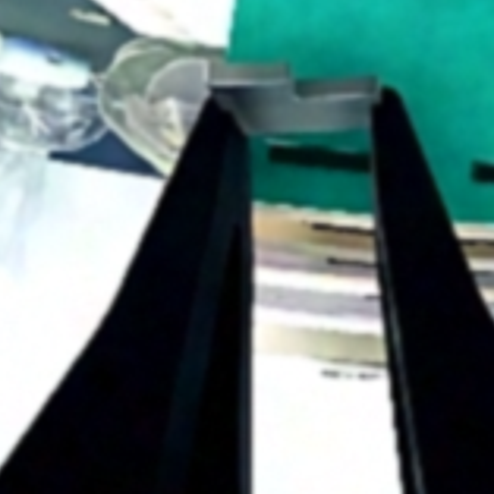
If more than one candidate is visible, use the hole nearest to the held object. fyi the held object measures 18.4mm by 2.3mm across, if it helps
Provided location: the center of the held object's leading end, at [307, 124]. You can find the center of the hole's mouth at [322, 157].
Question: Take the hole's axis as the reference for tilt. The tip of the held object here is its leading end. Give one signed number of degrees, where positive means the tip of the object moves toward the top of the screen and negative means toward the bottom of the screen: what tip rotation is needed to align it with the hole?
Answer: 11
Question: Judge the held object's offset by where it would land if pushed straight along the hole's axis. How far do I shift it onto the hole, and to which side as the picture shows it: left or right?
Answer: 1.5 mm to the right
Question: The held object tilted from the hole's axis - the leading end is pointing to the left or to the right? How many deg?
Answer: Right, 2°
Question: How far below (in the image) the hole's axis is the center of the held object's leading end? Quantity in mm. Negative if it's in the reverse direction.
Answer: -3.2
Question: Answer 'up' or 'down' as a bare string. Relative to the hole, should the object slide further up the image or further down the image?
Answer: down
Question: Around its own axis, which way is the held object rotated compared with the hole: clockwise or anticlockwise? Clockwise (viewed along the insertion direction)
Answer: Anticlockwise
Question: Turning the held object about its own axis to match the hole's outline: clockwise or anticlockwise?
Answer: Clockwise
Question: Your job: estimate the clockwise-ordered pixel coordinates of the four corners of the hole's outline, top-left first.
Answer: [262, 138], [386, 152], [383, 174], [259, 160]
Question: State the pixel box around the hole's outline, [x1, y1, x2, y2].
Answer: [259, 138, 386, 174]
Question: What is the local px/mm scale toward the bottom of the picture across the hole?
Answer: 6.2
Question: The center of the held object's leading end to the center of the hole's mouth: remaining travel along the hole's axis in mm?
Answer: Hard to tell when looking along the axis: about 21 to 33 mm. A side view would help.
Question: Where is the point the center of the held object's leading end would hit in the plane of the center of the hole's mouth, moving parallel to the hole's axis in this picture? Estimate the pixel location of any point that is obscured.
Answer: [313, 137]
